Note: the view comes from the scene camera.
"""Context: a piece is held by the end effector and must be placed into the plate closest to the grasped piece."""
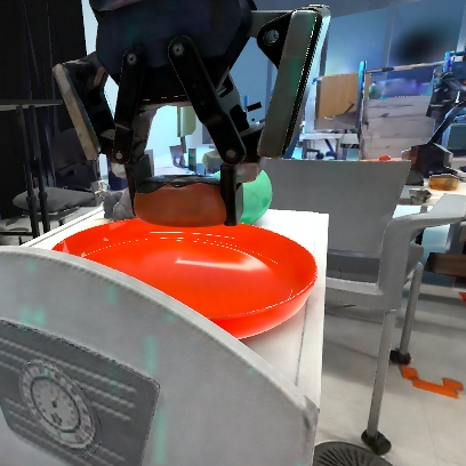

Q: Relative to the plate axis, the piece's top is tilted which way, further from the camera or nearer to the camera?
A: further
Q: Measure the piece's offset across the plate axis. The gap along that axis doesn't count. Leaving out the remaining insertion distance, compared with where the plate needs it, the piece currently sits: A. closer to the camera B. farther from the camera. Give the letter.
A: A
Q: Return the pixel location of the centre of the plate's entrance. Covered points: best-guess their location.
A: [169, 252]
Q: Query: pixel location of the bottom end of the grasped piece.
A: [182, 220]
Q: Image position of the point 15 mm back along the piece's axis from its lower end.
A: [182, 197]
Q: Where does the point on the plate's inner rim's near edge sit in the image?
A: [167, 321]
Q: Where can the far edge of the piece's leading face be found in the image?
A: [180, 214]
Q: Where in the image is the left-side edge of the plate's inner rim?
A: [52, 251]
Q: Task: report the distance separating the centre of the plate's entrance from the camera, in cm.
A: 26.2 cm
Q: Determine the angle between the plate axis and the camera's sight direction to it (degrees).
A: 67.8
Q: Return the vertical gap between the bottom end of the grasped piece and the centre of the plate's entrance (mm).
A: 31
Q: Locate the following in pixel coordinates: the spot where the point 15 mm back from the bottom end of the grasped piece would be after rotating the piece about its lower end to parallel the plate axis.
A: [181, 197]
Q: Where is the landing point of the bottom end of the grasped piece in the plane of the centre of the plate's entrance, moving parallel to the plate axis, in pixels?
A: [182, 265]
